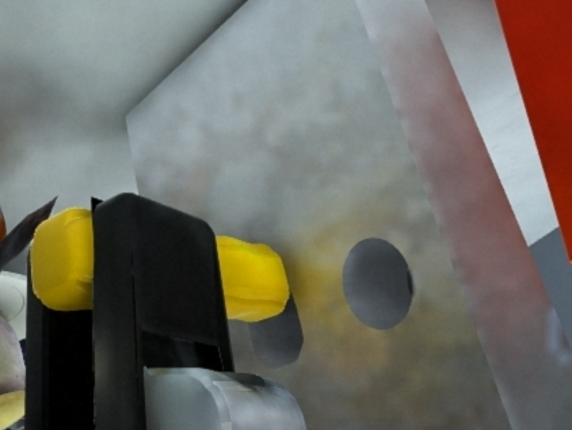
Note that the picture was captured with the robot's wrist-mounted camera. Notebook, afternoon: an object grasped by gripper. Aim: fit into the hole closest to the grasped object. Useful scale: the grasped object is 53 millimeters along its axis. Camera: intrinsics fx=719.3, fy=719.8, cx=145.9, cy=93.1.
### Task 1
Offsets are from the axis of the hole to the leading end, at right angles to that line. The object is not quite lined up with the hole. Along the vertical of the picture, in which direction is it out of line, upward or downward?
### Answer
Upward

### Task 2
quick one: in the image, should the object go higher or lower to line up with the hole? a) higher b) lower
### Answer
b

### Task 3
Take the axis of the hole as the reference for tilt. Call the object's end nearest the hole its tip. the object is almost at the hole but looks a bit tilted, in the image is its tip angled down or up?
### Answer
its tip is angled down.

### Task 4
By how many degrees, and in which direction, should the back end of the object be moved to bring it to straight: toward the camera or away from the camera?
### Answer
15°, away from the camera
